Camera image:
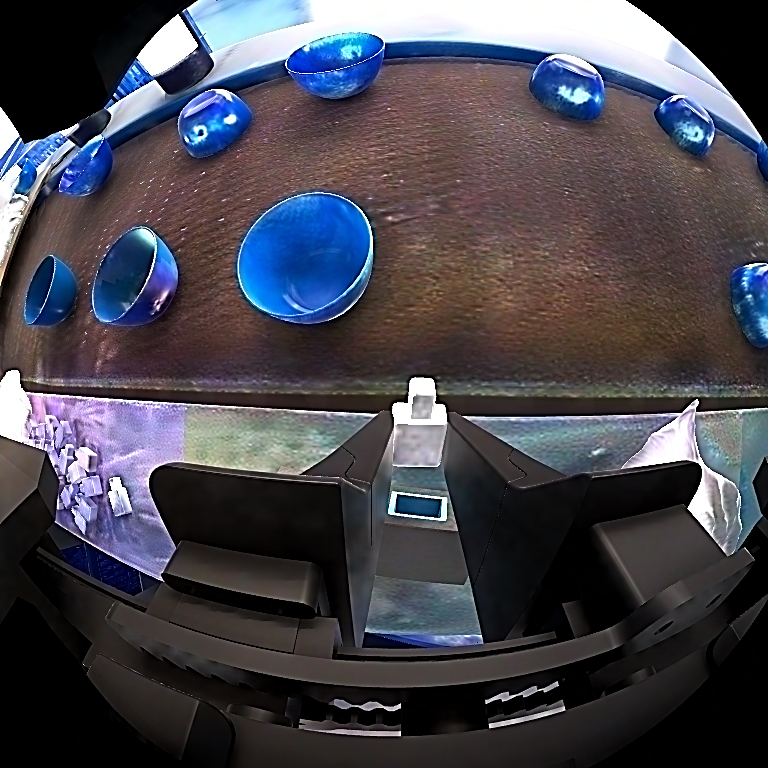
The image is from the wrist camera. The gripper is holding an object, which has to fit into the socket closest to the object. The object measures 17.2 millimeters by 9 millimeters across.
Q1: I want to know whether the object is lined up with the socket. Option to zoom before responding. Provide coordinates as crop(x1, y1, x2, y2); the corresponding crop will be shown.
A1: crop(260, 320, 480, 540)
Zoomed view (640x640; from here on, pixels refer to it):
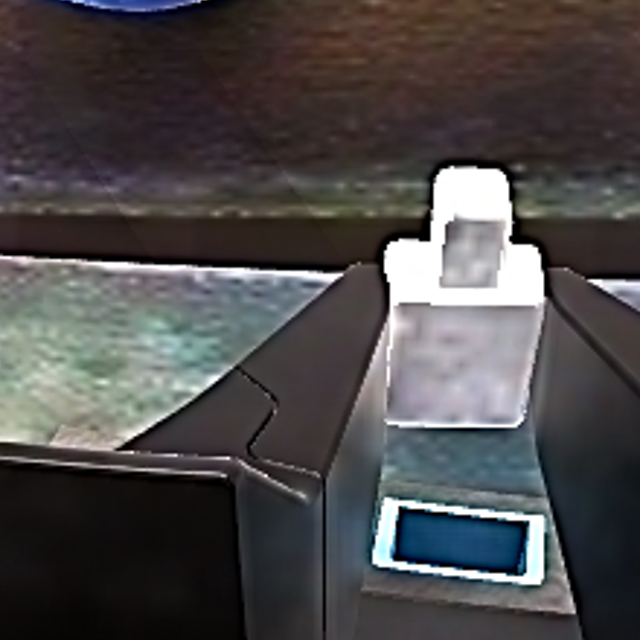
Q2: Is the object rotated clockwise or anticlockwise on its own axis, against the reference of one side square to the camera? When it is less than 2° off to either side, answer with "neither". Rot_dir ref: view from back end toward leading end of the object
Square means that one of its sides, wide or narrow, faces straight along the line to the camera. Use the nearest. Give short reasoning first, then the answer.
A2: Across its leading end, its midline runs from (380, 398) to (519, 401)
Square to the camera, that would run from (381, 391) to (519, 408)
So it's rolled about 7° anticlockwise
Answer: Anticlockwise
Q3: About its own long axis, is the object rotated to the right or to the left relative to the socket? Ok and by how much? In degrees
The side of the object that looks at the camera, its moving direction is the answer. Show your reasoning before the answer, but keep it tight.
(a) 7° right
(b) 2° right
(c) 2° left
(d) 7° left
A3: Across its leading end, its midline runs from (380, 398) to (519, 401)
Matched to the socket, that would run from (381, 391) to (519, 408)
So it's rolled about 7° to the right
Answer: a
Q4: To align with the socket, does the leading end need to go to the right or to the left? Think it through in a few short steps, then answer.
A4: Leading end at (450, 400), socket at (460, 541)
Gap along the axis ≈ 22.2 mm
Pushed straight in, it lands at (435, 520)
Its miss has a component of 28.1 px to the left
Scale that way ≈ 7.38 px/mm
Offset = 28.1 / 7.38 = 3.8 mm
Answer: Right
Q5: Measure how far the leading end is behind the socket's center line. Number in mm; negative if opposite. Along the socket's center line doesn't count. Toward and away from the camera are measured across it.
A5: +3.1
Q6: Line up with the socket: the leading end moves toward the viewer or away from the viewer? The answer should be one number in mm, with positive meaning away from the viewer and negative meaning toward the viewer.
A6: -3.1
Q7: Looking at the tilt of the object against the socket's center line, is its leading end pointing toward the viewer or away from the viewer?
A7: Away
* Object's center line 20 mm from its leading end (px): (465, 281)
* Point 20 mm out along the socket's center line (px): (477, 434)
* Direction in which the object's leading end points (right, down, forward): [-0.02, 0.79, 0.61]
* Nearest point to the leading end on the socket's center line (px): (479, 420)
